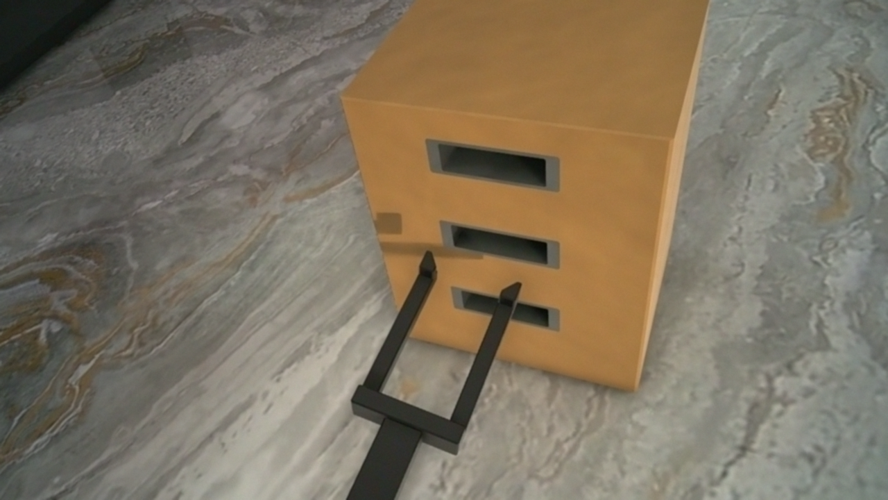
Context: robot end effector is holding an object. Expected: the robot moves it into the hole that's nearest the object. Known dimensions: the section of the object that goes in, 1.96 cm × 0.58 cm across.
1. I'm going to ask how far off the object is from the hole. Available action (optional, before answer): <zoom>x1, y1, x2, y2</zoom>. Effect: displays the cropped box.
<zoom>240, 160, 570, 490</zoom>
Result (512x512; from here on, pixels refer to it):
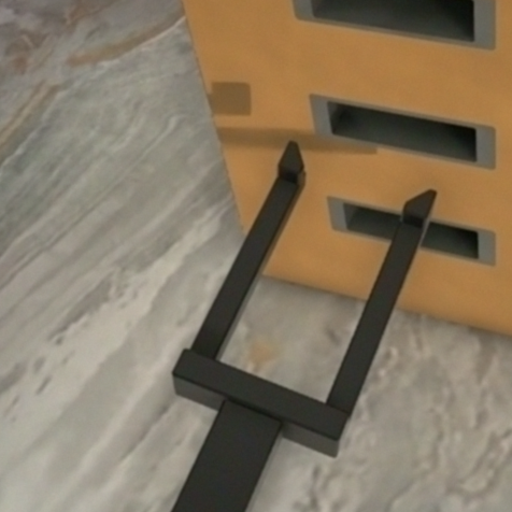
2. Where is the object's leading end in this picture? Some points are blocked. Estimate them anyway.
(361, 176)
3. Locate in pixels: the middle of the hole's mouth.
(401, 131)
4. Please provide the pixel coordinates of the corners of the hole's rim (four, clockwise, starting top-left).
(326, 100), (476, 127), (477, 162), (331, 134)
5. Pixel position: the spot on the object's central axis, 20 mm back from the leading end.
(301, 309)
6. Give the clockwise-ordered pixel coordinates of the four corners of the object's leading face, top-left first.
(290, 138), (438, 189), (432, 214), (289, 164)
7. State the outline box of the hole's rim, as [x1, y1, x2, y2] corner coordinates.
[326, 100, 477, 162]
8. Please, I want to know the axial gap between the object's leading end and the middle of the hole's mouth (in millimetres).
9
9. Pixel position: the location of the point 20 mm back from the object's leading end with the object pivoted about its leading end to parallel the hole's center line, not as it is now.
(303, 303)
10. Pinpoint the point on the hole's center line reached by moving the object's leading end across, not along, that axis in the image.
(377, 184)
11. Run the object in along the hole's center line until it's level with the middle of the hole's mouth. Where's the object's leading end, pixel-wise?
(385, 124)
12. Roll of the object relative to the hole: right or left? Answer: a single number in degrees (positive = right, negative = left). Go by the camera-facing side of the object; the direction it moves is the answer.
12
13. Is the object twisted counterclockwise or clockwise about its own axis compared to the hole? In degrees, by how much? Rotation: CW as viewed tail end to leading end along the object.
12° clockwise
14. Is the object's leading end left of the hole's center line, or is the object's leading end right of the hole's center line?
Left
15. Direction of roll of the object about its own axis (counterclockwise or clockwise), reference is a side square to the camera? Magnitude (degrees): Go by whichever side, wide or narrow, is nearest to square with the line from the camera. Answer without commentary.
9° counterclockwise
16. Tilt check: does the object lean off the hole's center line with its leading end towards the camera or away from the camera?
Towards
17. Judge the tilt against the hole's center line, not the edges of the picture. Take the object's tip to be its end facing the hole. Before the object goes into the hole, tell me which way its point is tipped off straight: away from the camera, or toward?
Toward
